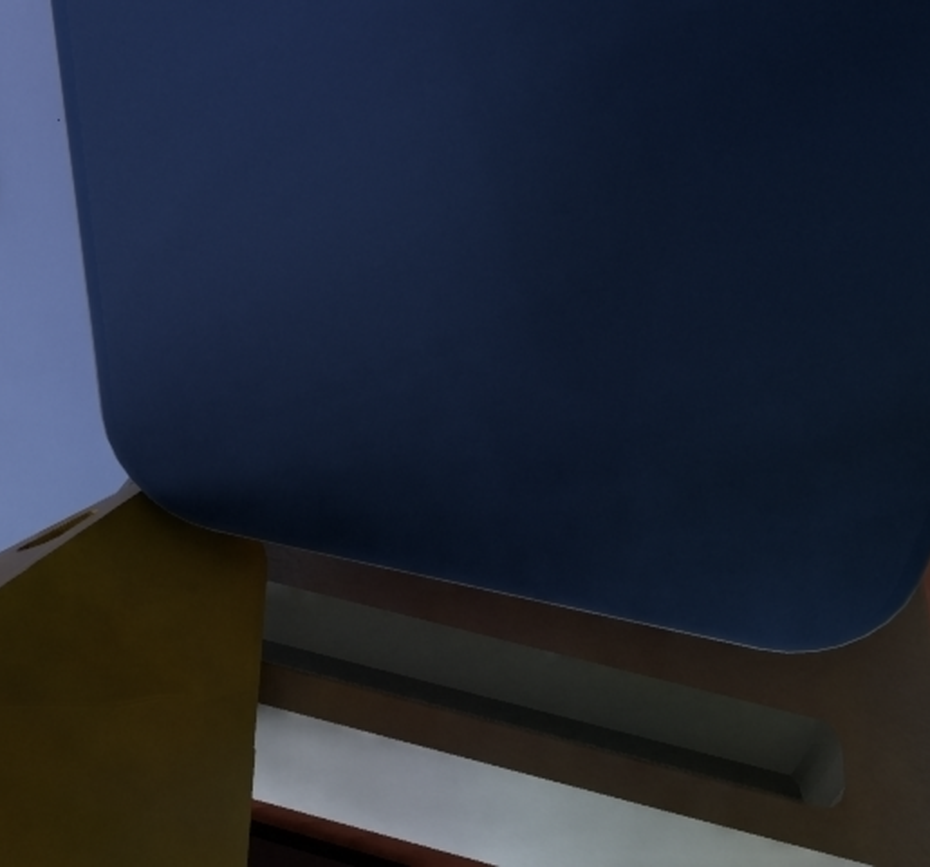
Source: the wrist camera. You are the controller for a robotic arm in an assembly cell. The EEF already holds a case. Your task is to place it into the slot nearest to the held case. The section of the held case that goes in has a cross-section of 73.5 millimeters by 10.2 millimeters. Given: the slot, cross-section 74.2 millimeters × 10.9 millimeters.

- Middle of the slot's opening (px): [522, 685]
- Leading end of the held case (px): [485, 566]
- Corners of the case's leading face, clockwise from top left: [208, 477], [803, 602], [816, 673], [159, 529]
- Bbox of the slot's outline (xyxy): [213, 581, 841, 801]
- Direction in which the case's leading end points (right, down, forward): [-0.12, 0.86, 0.49]
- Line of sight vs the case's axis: 52°
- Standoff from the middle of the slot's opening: 23.1 mm
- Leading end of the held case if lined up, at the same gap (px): [551, 555]
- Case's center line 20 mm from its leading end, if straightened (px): [509, 408]
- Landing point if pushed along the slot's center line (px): [466, 697]

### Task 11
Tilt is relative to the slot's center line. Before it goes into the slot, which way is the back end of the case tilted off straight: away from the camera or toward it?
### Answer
The back end is tilted 12° away from the camera.

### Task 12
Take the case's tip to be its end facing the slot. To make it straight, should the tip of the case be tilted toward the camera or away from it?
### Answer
The tip should be tilted 12° away from the camera.

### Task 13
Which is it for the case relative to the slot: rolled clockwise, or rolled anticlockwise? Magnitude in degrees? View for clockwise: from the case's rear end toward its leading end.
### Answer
0°

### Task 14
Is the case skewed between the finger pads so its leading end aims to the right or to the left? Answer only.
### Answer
Left

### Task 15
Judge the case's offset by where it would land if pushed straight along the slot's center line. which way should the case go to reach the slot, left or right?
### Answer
right

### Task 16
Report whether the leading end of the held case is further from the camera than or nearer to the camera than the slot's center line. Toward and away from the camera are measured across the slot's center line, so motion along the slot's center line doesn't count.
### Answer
Nearer
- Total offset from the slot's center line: 6.8 mm
